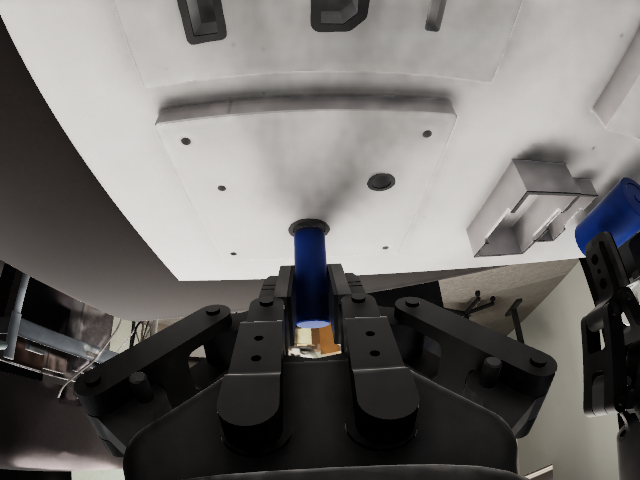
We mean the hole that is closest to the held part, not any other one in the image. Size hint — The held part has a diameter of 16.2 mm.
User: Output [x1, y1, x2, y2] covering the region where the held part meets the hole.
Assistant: [250, 150, 420, 320]
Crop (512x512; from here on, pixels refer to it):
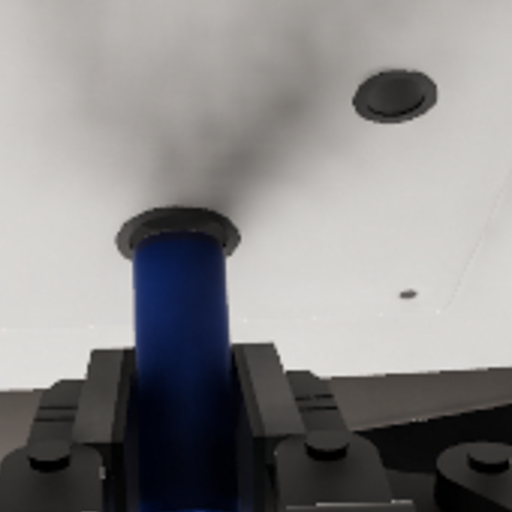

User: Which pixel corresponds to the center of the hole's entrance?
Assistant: (178, 241)

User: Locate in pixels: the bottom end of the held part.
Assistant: (178, 250)

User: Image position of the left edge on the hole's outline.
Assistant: (128, 243)

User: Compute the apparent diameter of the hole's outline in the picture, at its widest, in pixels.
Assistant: 99

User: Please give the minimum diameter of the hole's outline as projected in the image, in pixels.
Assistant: 51

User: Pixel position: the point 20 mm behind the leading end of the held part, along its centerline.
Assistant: (182, 356)

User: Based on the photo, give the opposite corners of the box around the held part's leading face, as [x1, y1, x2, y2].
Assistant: [132, 227, 224, 272]

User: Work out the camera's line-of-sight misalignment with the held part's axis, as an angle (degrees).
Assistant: 60.8

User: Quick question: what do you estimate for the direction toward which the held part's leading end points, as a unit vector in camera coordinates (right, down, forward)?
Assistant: [-0.05, -0.88, 0.47]

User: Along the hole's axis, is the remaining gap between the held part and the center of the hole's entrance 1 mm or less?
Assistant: Yes

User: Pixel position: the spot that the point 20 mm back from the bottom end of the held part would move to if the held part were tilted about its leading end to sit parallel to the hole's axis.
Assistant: (183, 354)

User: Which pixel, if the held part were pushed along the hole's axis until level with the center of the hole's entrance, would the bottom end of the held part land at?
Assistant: (178, 249)

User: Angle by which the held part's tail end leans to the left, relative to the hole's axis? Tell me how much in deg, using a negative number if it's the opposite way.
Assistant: +0.1

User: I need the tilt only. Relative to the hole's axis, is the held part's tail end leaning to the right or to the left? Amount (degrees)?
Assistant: 0.1° left

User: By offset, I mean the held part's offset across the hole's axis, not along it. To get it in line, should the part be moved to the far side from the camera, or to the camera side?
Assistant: To the camera side, 2.6 mm.

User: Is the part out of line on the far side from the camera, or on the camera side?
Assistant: On the far side from the camera, 2.6 mm.

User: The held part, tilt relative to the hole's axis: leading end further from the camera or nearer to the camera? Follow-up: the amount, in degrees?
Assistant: 1.7° nearer
